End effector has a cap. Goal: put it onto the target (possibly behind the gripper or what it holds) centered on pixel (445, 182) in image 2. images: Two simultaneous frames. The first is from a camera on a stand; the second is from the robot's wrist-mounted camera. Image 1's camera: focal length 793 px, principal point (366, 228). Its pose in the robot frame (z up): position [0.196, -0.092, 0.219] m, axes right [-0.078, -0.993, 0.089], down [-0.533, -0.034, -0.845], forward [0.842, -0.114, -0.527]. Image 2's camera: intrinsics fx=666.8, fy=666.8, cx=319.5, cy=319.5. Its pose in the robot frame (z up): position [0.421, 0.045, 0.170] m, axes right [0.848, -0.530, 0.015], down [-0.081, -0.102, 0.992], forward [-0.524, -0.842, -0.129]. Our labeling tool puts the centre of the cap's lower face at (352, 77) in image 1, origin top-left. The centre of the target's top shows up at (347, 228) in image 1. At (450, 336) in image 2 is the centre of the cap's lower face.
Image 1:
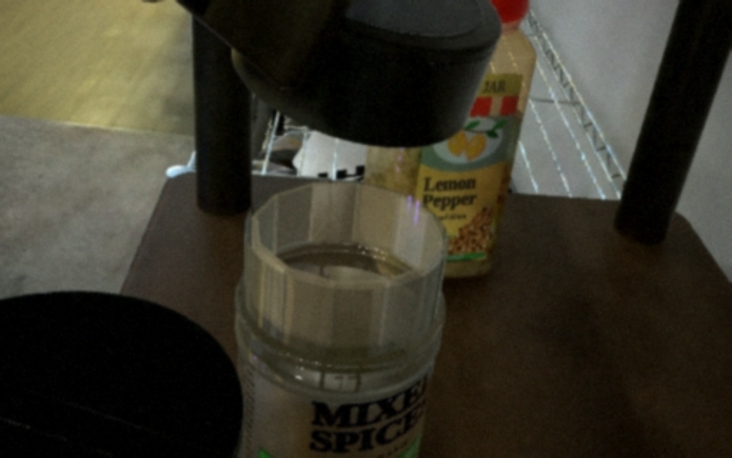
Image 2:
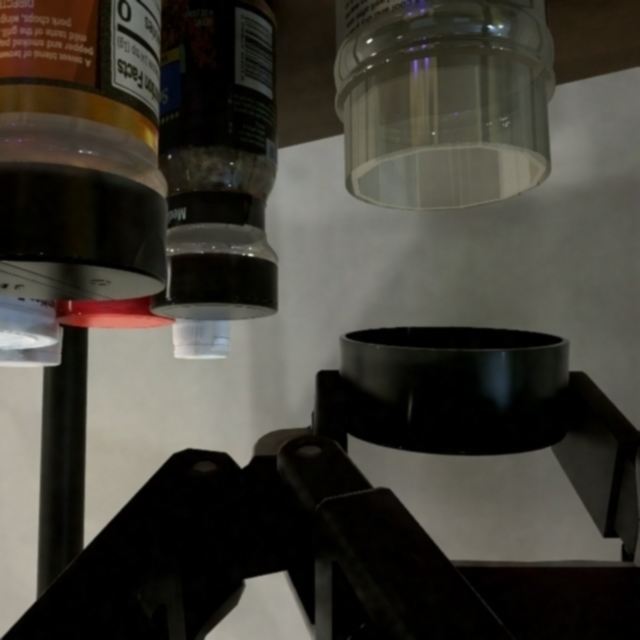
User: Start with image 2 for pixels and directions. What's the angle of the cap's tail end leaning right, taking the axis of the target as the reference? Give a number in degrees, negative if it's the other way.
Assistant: -3.1
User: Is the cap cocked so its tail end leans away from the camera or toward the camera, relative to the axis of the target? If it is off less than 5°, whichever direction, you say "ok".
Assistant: Away
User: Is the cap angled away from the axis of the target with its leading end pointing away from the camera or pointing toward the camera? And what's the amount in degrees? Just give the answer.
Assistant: 11.7° toward
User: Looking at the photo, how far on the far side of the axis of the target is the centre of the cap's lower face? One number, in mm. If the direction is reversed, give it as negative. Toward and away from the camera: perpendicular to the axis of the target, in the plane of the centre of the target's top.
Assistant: -1.9
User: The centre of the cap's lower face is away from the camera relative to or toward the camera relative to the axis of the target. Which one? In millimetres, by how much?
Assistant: 1.9 mm toward
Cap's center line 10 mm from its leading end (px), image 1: (364, 37)
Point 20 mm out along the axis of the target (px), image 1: (354, 156)
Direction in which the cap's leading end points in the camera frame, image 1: [-0.27, 0.76, 0.60]
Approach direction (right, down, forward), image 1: [-0.09, 0.85, 0.53]
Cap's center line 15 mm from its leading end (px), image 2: (449, 397)
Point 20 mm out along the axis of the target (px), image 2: (448, 259)
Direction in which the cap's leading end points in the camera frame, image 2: [0.00, -1.00, -0.08]
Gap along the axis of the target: 39.4 mm
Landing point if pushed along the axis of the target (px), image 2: (444, 179)
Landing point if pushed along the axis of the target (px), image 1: (340, 227)
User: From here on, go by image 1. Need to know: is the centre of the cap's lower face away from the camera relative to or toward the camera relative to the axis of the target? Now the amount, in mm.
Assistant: 0.2 mm away
